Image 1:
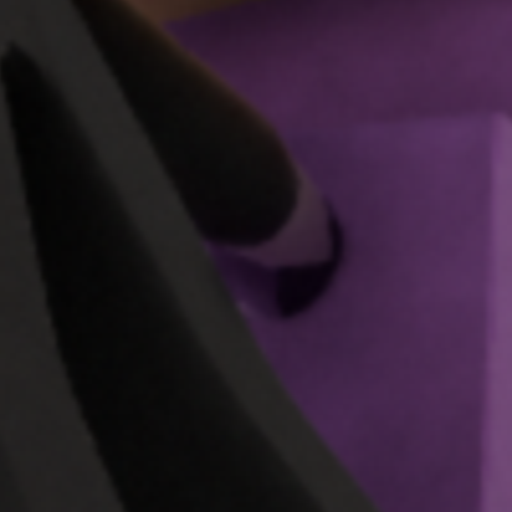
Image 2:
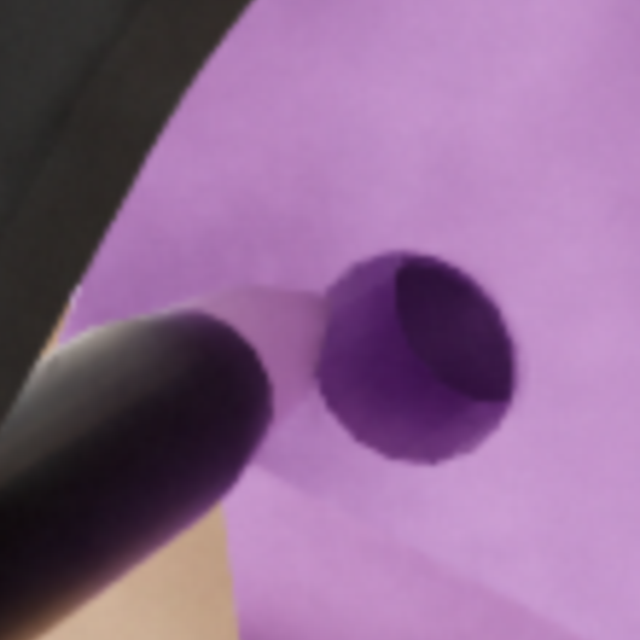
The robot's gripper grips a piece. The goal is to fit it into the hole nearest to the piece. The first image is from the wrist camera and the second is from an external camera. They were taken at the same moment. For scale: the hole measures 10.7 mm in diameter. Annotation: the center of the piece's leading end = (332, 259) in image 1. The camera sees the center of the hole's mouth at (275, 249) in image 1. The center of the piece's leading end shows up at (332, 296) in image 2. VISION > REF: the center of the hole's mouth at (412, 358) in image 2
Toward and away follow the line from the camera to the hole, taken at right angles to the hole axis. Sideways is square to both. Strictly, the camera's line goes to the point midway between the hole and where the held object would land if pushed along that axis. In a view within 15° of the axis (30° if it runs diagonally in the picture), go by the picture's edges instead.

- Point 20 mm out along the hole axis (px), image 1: (146, 181)
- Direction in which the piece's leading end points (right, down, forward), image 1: [0.48, 0.38, 0.79]
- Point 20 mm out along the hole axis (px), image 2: (249, 470)
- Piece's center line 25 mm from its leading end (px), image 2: (91, 462)
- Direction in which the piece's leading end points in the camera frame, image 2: [0.28, -0.39, 0.88]
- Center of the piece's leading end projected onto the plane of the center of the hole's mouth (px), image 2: (334, 295)
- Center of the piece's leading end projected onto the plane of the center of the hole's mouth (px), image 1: (333, 260)

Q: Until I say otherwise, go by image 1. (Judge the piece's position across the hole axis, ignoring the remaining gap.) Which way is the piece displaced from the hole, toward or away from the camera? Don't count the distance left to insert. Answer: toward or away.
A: toward

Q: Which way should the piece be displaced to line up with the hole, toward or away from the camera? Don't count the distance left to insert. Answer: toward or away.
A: away

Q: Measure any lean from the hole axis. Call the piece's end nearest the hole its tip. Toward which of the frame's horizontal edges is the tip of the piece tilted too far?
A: Toward the bottom edge

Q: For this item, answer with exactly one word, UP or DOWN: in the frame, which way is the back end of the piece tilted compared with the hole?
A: UP
